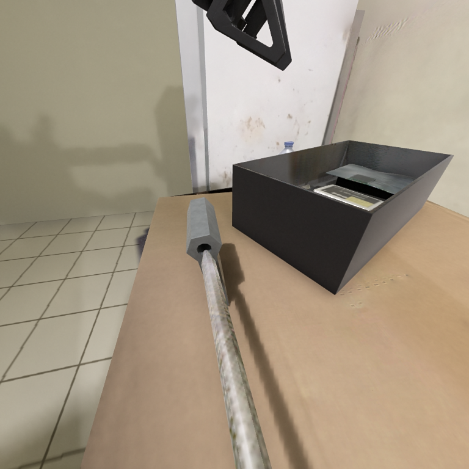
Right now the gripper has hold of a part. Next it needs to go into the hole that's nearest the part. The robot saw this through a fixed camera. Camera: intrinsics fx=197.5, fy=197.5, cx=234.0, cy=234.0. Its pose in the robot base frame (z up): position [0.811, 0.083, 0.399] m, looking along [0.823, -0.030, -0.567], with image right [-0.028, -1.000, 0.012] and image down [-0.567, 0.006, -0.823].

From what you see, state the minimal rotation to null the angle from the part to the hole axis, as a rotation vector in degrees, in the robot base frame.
[1, -5, -4]
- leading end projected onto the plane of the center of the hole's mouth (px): (205, 249)
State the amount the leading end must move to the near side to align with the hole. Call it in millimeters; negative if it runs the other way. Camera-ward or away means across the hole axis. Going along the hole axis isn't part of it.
0.1
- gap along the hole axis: 1.7 mm
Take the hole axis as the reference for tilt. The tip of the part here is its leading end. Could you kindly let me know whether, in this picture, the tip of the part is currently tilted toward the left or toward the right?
The tip is tilted toward the left.
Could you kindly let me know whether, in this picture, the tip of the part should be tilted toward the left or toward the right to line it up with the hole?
The tip should be tilted toward the right.
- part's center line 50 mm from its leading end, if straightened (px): (221, 403)
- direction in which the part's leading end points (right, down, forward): [-0.25, -0.48, 0.84]
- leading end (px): (205, 252)
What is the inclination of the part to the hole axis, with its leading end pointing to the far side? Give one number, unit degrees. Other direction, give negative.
5
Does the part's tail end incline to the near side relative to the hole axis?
yes
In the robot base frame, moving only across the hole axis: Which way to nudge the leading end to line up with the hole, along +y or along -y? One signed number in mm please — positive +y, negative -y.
0.6
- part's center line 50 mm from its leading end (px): (237, 390)
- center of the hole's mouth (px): (204, 249)
